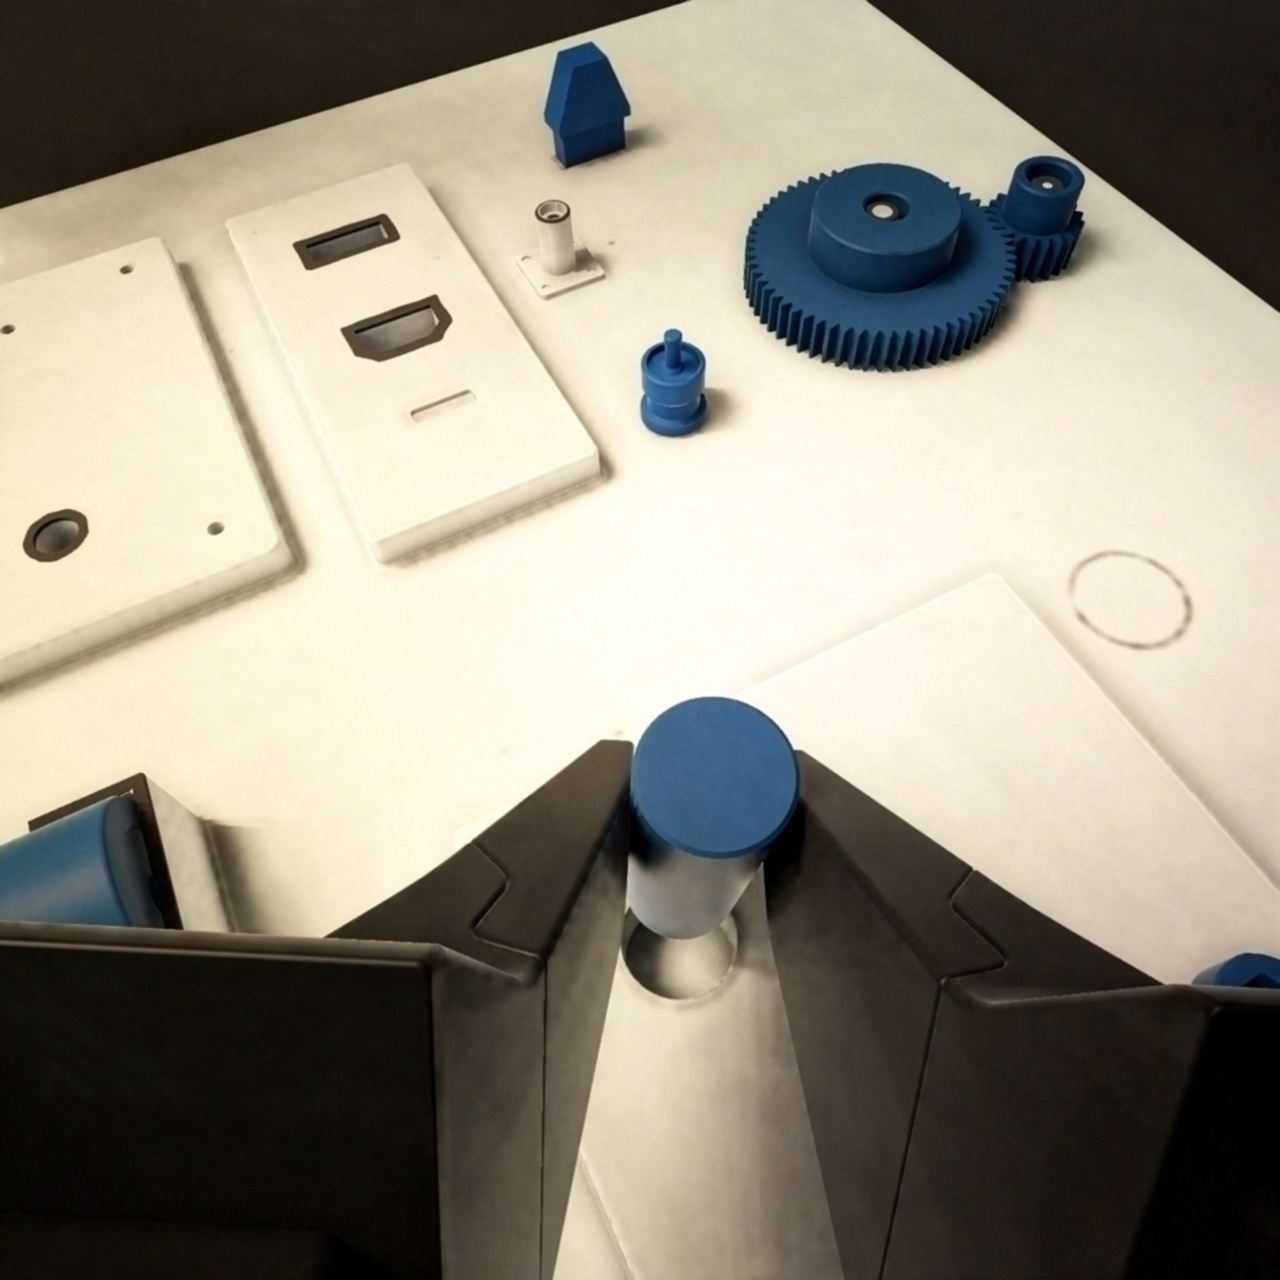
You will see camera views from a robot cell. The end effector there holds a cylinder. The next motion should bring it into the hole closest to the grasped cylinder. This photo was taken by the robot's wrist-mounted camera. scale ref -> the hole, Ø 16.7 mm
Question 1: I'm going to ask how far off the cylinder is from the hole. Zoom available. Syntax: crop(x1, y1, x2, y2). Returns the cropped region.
crop(380, 610, 830, 1060)
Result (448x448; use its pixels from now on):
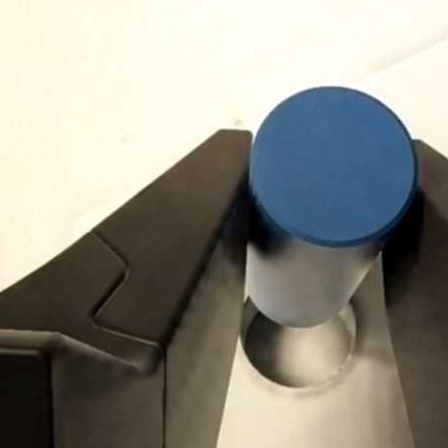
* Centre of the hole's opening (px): (297, 326)
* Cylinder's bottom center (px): (299, 270)
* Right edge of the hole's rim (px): (355, 325)
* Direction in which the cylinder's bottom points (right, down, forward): [-0.03, 0.44, 0.90]
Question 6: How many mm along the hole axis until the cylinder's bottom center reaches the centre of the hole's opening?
Hard to tell from nearly end-on: probably 0 to 15 mm. A side view would help.
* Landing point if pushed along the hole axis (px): (299, 284)
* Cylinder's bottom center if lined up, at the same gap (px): (297, 313)
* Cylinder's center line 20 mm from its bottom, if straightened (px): (299, 222)
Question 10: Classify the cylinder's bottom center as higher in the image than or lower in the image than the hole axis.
Higher
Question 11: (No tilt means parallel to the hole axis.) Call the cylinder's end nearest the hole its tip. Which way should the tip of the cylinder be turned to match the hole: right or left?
Right
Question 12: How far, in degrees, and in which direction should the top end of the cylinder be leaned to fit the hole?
4° to the left
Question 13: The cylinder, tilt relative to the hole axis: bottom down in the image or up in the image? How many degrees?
5° up
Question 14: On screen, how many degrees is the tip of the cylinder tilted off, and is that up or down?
5°, up
